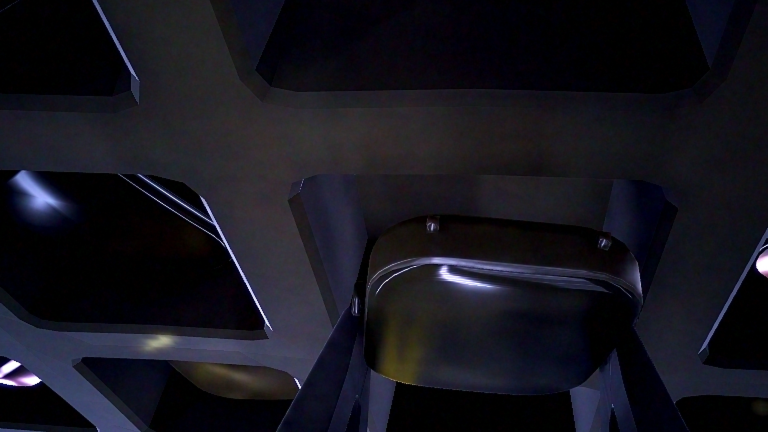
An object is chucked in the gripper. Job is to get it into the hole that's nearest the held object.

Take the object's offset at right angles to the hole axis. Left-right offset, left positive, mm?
-2 mm
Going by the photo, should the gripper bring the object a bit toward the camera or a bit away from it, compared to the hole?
A bit away from the camera, 11 mm.
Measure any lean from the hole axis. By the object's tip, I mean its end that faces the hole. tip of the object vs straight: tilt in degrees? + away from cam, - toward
-3°
